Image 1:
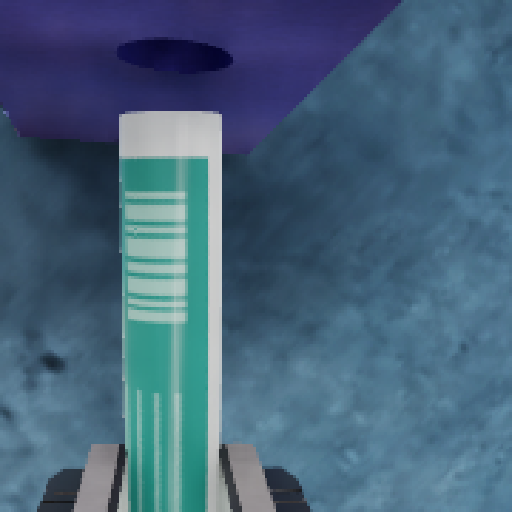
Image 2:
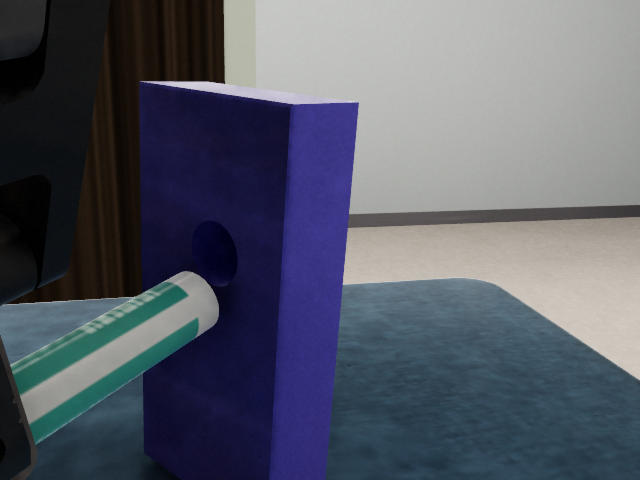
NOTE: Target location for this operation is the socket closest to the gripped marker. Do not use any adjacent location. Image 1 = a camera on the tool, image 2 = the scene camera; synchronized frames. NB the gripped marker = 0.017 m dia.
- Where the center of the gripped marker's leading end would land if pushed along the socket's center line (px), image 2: (214,293)
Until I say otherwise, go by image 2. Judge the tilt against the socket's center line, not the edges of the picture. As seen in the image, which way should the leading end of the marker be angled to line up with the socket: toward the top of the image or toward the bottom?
bottom
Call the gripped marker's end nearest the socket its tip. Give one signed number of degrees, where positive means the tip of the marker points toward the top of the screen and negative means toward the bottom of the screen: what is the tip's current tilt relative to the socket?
10.2
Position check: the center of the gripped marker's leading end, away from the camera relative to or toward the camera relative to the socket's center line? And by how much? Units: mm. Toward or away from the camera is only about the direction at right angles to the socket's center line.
Away, 4.6 mm
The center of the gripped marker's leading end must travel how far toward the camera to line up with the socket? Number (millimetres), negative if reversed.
+4.6
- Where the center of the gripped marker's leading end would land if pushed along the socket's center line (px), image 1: (173,75)
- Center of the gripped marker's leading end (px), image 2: (196,299)
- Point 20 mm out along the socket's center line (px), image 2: (153,270)
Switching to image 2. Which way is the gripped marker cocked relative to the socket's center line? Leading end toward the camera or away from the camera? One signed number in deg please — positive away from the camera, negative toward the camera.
+0.9
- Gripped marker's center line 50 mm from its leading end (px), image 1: (172,402)
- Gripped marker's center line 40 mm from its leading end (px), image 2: (69,375)
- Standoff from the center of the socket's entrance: 6.7 mm
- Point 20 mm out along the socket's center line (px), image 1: (164,181)
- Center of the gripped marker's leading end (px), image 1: (170,113)
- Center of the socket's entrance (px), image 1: (174,56)
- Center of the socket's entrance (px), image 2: (213,253)
